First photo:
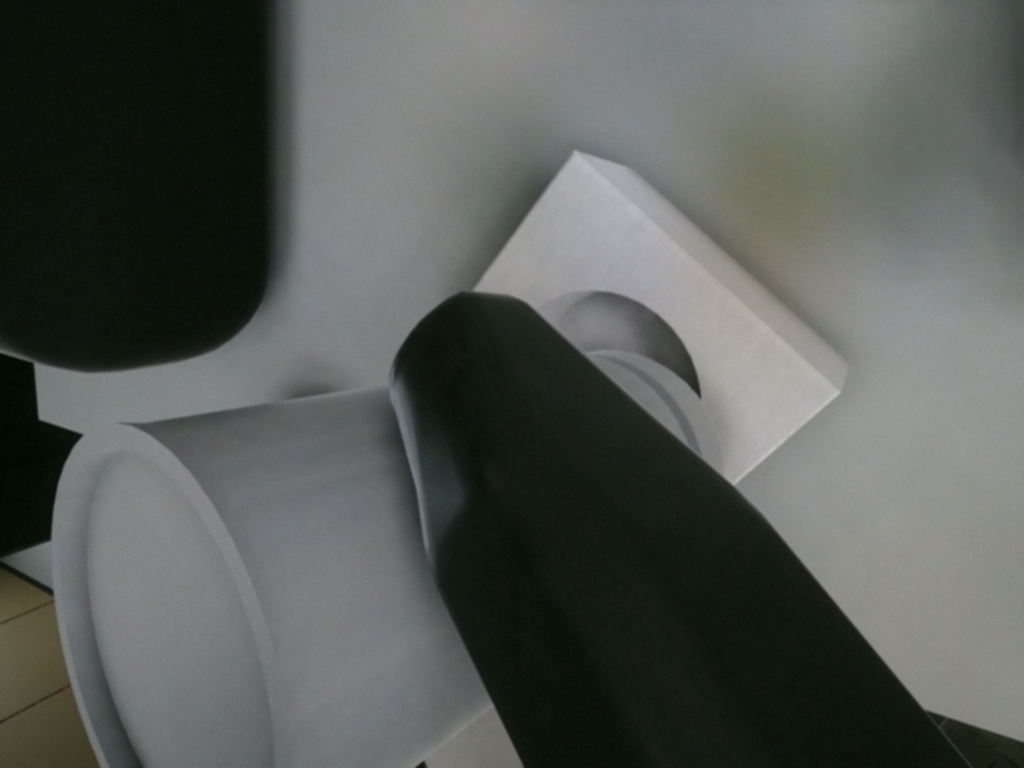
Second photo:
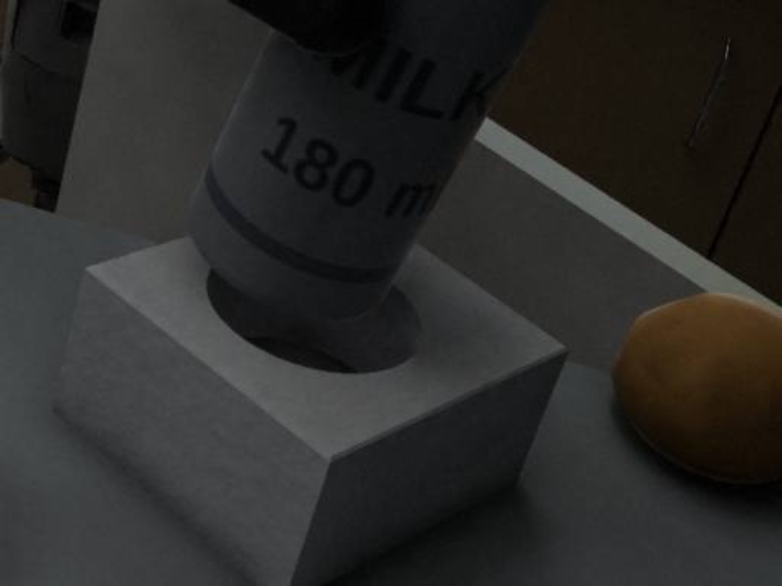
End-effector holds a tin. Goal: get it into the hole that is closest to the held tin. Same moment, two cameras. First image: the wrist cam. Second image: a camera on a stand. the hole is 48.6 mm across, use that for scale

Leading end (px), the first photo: (620, 459)
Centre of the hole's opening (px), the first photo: (592, 399)
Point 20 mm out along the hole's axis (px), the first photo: (554, 418)
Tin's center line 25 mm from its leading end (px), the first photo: (556, 486)
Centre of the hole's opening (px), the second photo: (315, 306)
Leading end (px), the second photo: (285, 253)
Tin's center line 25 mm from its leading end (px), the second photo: (331, 164)
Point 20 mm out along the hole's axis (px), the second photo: (339, 229)
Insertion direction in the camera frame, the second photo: [-0.27, 0.82, 0.50]
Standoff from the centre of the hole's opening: 4.4 mm
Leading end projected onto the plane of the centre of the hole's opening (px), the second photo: (280, 269)
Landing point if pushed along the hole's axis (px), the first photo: (626, 453)
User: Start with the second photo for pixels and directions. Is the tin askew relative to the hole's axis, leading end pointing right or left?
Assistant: Left
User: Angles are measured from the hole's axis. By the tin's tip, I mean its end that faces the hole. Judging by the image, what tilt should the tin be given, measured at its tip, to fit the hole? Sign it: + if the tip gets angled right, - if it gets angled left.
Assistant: 9°
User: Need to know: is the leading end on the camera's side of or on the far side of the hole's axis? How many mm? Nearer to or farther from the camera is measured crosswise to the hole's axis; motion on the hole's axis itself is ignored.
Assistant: 10.7 mm to the far side
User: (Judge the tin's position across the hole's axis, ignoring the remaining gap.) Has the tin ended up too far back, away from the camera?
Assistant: Yes
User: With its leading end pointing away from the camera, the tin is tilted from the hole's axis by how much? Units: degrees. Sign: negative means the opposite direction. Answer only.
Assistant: 1
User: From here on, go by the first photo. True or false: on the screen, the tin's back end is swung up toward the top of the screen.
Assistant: True
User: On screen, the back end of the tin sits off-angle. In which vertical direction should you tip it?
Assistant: Down
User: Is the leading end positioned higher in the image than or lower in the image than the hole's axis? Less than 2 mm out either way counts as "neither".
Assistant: Lower
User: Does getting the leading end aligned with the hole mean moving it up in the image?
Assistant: Yes
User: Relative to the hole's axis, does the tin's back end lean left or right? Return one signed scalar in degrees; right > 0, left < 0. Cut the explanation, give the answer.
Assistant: -9
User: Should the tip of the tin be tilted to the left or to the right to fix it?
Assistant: The tip should be tilted to the left.
